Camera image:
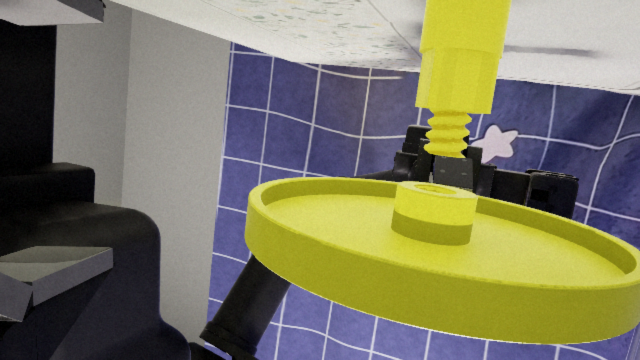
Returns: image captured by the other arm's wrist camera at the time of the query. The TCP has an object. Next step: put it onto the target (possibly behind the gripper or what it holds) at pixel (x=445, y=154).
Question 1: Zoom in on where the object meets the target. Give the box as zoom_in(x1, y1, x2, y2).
zoom_in(350, 110, 500, 260)
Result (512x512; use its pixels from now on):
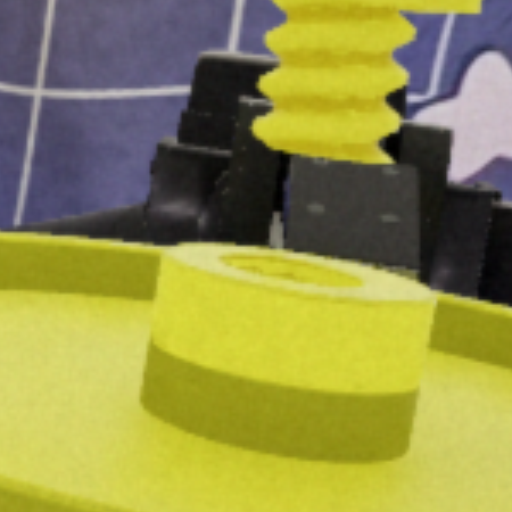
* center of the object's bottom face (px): (297, 270)
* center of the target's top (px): (326, 153)
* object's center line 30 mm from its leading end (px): (265, 457)
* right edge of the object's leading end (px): (436, 293)
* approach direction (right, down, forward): [0.12, -0.98, -0.15]
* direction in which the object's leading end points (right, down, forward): [0.13, -0.98, -0.16]
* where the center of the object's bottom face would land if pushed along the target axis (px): (315, 155)
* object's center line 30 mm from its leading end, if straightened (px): (267, 458)

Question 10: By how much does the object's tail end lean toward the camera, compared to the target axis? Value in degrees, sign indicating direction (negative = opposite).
0

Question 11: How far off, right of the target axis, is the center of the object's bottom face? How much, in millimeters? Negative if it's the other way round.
-1.6
